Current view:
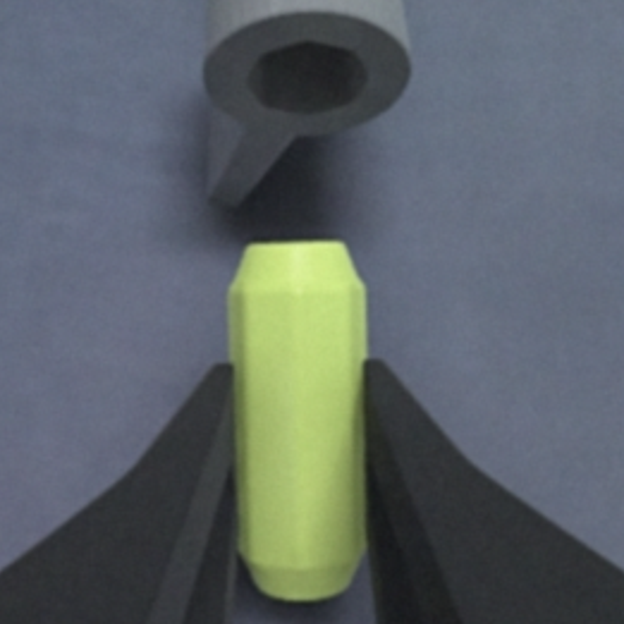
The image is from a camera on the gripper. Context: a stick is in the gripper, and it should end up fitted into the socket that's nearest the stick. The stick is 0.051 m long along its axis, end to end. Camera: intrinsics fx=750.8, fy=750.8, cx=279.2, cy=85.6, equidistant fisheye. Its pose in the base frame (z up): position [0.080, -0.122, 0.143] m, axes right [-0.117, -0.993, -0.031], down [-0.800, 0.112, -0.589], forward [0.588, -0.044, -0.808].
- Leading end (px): (295,243)
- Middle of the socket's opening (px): (307,80)
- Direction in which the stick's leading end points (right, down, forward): [-0.02, -0.97, 0.22]
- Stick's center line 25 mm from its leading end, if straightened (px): (300,417)
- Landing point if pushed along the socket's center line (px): (289,80)
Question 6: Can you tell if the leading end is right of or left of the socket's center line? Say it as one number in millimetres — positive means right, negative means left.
-3
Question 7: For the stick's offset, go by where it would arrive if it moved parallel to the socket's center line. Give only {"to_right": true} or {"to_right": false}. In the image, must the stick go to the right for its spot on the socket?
{"to_right": true}
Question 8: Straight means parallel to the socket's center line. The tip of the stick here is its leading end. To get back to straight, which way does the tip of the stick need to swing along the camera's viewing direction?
Away from the camera
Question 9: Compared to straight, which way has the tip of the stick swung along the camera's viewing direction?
Toward the camera
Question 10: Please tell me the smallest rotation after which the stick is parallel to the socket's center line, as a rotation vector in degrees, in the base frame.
[2, 23, 0]
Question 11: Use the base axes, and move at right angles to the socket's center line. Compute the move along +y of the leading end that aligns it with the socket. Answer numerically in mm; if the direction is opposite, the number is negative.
-3
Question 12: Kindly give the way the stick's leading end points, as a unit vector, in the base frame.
[0.91, -0.09, 0.39]
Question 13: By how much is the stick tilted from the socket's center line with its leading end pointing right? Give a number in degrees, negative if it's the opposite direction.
1
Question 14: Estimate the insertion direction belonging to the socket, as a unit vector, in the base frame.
[1.00, -0.10, 0.00]
